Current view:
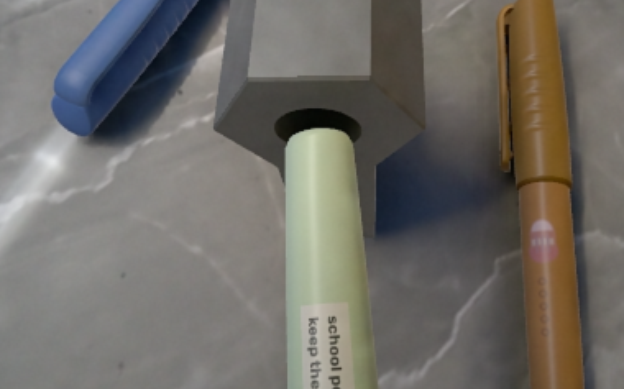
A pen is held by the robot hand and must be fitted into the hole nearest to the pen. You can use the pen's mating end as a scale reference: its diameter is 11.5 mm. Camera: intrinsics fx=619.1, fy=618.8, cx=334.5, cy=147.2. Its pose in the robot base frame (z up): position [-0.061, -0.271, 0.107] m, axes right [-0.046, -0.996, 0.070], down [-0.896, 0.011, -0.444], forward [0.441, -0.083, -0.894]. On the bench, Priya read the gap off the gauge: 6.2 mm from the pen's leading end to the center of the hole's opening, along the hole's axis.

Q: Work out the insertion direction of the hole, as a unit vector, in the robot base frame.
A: [1.00, -0.08, 0.00]

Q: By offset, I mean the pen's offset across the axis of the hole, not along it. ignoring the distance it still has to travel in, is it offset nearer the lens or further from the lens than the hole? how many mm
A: nearer the lens, 10 mm

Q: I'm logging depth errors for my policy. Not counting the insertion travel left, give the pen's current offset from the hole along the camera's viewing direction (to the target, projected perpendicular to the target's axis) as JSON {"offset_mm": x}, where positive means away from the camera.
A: {"offset_mm": -10}

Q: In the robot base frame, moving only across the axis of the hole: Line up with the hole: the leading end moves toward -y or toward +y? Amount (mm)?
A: 0 mm

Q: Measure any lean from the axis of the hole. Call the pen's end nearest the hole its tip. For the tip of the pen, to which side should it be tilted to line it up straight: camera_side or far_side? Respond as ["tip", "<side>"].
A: ["tip", "far_side"]

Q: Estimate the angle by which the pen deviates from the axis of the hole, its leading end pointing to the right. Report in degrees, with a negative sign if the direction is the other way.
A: -5.8

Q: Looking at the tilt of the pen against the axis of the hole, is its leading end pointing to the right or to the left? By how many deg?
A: 5.8 degrees left

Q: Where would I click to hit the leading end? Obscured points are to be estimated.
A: [318, 136]

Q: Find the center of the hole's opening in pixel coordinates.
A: [318, 130]

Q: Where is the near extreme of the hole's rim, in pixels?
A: [319, 108]

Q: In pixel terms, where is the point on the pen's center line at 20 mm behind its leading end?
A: [326, 275]

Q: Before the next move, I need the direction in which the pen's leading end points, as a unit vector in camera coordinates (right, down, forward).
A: [-0.06, -0.93, 0.36]

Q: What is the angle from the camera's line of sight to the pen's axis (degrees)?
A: 67.9

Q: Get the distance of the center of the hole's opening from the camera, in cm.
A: 10.1 cm

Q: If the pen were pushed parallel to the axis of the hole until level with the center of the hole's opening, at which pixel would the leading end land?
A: [320, 99]

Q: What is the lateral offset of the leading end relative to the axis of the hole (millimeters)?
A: 10
